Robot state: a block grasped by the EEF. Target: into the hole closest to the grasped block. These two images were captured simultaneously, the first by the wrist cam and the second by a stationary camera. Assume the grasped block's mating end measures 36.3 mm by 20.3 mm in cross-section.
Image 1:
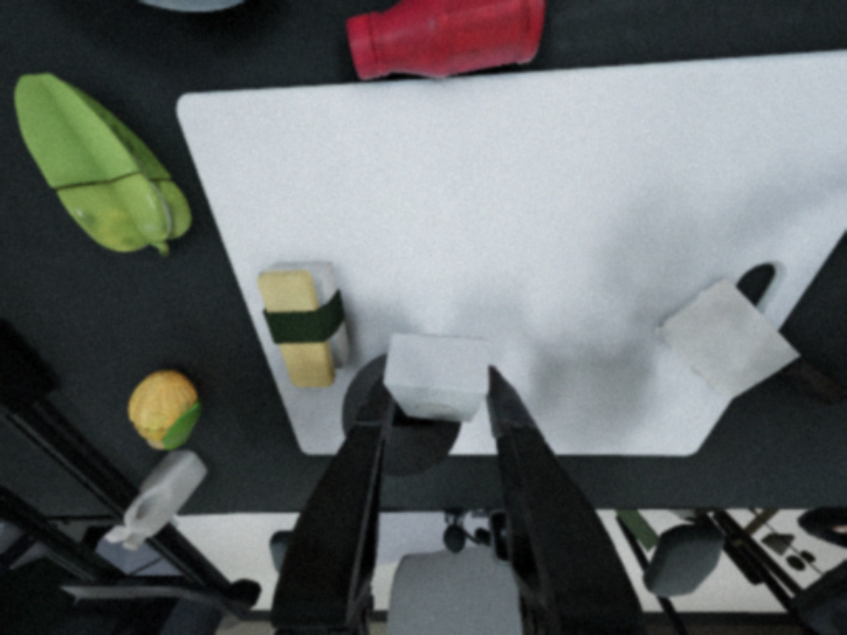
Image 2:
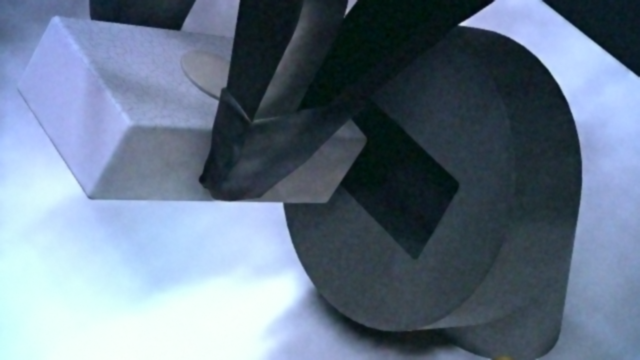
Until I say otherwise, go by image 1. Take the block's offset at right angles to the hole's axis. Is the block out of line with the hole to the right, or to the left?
right
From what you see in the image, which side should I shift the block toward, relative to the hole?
The left
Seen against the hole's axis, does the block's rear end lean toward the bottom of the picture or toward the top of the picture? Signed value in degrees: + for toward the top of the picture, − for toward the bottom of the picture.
0
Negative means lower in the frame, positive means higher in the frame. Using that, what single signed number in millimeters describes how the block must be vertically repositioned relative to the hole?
-1.3 mm
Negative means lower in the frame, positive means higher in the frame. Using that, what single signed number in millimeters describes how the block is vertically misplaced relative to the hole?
+1.3 mm
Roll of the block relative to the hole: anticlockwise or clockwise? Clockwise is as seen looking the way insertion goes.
Clockwise
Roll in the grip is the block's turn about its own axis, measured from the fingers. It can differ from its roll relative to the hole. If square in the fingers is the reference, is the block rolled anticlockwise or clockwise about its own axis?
Clockwise
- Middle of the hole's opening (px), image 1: (401, 406)
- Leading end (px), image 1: (439, 401)
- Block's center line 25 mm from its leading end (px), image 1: (439, 390)
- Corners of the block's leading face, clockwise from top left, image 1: (410, 381), (472, 386), (471, 423), (406, 416)
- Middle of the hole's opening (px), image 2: (388, 174)
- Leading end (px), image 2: (308, 122)
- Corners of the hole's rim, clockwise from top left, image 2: (361, 90), (460, 184), (415, 262), (321, 165)
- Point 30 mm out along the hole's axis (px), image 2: (296, 171)
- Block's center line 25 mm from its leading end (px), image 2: (230, 117)
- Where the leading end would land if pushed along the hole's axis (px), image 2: (329, 124)
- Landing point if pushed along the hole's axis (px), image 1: (439, 403)
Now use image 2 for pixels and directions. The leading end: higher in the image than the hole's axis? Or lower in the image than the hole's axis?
Higher
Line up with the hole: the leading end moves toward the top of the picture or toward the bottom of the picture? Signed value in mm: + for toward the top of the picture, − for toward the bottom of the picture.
-11.3
